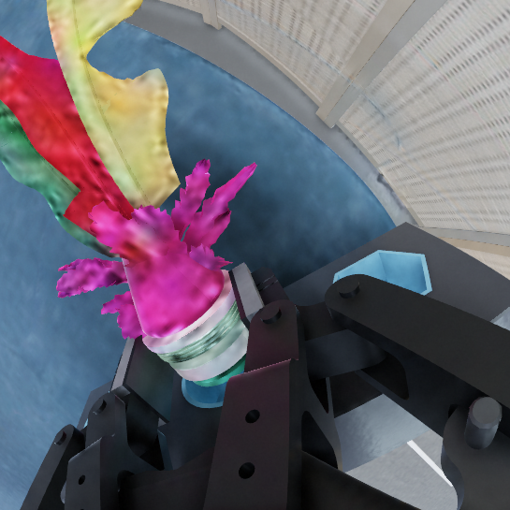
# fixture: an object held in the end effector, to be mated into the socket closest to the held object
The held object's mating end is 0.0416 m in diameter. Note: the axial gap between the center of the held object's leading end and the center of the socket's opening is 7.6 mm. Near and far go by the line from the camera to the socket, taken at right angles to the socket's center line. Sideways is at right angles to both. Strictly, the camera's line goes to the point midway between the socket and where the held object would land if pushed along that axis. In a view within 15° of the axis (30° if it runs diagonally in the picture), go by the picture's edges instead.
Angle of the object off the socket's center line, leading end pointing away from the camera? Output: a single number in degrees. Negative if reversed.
1

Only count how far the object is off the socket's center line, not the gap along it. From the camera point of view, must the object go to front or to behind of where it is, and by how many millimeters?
To behind, 5 mm

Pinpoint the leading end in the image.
(223, 353)

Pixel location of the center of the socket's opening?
(228, 359)

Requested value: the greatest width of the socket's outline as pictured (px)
105 px

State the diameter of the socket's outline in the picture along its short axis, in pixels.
60 px

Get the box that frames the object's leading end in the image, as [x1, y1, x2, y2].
[189, 323, 261, 387]

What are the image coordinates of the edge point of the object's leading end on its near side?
(240, 373)

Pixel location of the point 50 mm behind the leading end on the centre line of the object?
(148, 257)

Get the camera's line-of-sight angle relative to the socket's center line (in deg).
56 deg

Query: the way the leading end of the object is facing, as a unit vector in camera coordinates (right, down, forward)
[0.51, 0.72, 0.47]

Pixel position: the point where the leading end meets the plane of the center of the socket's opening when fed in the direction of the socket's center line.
(233, 364)
